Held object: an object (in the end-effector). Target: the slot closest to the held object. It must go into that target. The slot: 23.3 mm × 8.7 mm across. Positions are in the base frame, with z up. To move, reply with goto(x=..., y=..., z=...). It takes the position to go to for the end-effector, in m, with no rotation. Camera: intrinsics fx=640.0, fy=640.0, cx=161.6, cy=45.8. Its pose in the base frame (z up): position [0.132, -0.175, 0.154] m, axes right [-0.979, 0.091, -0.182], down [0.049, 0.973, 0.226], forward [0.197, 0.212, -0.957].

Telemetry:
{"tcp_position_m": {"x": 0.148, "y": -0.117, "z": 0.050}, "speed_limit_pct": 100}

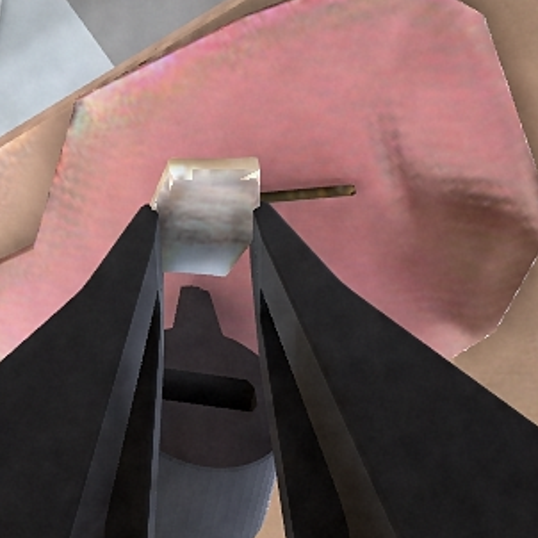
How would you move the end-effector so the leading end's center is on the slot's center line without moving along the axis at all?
goto(x=0.142, y=-0.115, z=0.042)
